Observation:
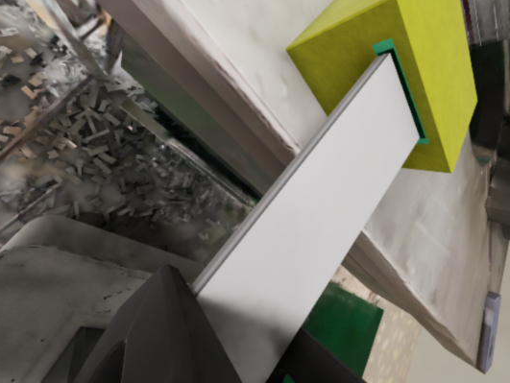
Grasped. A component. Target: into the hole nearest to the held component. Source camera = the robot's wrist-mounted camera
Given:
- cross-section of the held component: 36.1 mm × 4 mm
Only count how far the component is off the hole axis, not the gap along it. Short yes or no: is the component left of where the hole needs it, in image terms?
Yes
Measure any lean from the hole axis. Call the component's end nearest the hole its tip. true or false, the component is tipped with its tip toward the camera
true
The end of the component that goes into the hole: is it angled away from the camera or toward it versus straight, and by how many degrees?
Toward the camera, 5°
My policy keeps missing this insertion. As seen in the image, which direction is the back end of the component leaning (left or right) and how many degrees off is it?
Left, 5 degrees
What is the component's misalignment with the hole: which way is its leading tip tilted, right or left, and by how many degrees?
Right, 5 degrees
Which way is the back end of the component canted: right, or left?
It's canted left.
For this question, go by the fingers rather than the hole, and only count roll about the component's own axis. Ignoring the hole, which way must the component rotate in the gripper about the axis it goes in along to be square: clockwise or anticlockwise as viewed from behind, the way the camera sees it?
anticlockwise
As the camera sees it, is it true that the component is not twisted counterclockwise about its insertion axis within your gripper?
Yes
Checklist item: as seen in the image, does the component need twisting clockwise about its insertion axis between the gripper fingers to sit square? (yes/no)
No
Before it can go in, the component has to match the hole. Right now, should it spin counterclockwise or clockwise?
counterclockwise
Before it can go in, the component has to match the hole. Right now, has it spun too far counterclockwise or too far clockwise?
clockwise
